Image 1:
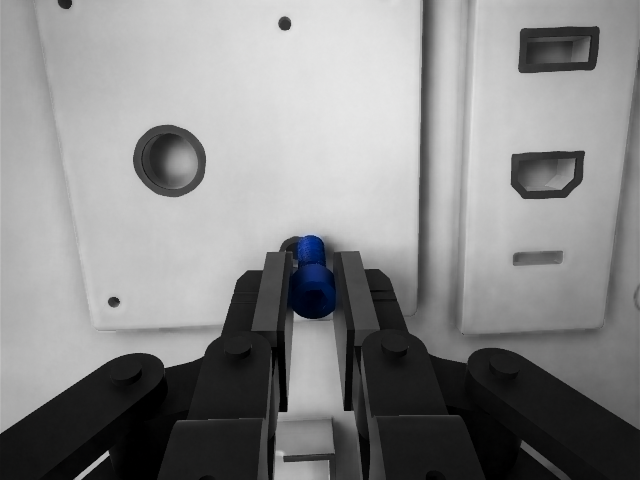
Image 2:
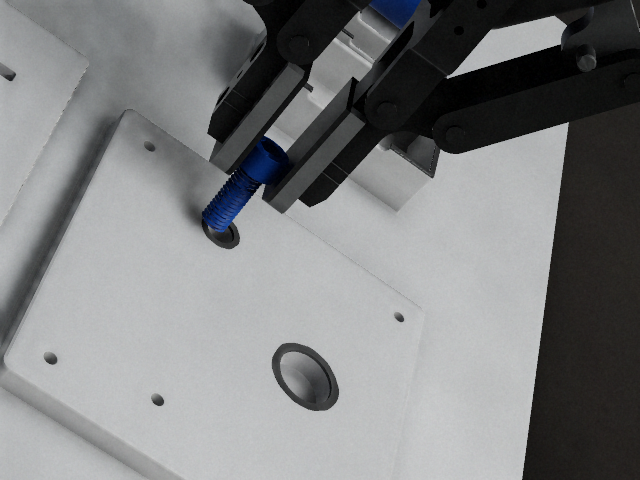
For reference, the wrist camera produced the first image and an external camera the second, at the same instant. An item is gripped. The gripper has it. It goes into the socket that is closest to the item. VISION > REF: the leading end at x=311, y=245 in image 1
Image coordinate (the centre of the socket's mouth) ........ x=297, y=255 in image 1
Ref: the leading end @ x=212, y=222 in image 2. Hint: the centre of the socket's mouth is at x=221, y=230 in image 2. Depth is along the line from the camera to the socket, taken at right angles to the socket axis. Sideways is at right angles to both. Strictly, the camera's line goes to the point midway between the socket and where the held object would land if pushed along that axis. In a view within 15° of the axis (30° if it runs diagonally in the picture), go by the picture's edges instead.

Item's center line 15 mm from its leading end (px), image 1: x=312, y=272
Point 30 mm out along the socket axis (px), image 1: x=295, y=288
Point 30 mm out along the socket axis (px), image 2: x=280, y=167
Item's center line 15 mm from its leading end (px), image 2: x=243, y=183
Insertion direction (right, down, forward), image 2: [-0.57, 0.57, 0.59]
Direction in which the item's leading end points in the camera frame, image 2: [-0.60, 0.72, 0.36]
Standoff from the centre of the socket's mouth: 4 mm
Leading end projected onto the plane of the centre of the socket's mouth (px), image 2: x=204, y=230
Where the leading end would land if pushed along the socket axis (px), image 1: x=310, y=242
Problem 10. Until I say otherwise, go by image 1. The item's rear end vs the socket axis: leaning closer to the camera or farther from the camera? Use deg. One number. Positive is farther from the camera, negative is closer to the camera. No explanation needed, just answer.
15.6
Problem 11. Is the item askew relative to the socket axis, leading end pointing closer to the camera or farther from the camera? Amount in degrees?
15.6 deg closer
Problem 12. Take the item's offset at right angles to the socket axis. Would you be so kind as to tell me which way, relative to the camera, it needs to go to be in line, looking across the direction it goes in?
Away from the camera
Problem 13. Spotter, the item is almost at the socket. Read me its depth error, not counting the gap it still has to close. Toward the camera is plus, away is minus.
+5 mm
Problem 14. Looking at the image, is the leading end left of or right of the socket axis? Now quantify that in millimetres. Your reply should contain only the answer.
4 mm right
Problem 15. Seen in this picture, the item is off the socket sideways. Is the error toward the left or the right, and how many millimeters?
Toward the right, 4 mm
